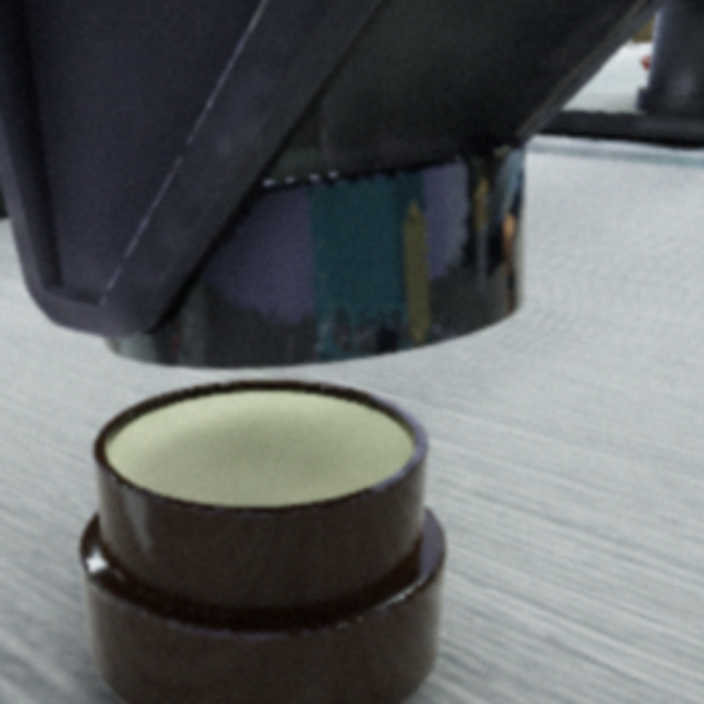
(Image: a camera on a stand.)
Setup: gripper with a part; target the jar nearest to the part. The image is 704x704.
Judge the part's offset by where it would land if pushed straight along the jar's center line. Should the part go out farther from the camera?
Yes
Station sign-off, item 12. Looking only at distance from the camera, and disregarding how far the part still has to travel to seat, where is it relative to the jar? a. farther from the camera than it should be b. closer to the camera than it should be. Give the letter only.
b
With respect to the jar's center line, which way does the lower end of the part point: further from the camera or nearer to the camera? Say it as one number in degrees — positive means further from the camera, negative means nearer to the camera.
-5
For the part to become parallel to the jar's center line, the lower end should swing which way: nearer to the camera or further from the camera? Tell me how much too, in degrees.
further, 5°
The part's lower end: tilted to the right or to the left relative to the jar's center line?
right
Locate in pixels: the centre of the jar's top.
x=258, y=435
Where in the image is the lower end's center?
x=308, y=313
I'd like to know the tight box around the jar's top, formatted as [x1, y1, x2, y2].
[93, 378, 427, 512]
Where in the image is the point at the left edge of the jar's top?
x=93, y=438
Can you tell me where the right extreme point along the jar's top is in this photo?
x=429, y=433
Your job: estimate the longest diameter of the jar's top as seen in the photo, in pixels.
334 px
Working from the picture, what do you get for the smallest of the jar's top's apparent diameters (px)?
133 px
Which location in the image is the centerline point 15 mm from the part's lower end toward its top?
x=296, y=169
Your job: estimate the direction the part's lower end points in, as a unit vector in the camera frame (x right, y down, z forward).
[0.12, 0.92, 0.38]
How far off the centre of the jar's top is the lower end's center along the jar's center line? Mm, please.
16.1 mm
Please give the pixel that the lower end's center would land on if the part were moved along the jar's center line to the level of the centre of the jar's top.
x=307, y=449
